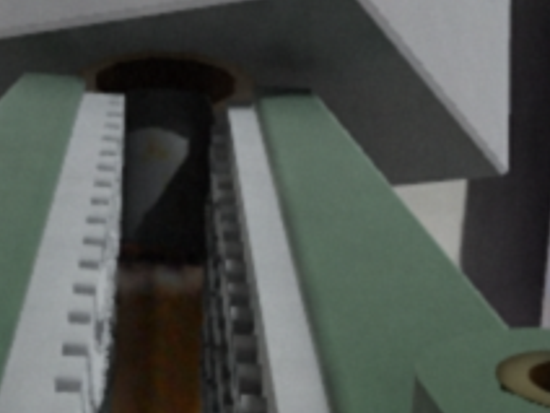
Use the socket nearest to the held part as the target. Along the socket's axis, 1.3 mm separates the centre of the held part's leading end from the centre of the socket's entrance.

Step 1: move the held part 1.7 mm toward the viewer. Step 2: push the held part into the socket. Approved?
No. That move goes the wrong way. Swing the held part's back end 17 deg toward the viewer, pivoting on its leading end. Shift the held part 1.7 mm away from the viewer. Then guide it straight in.
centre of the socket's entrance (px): (166, 84)
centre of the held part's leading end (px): (168, 92)
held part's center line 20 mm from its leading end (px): (157, 352)
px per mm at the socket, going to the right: 12.9
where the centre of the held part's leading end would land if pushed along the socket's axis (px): (168, 76)
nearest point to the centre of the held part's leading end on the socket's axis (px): (165, 100)
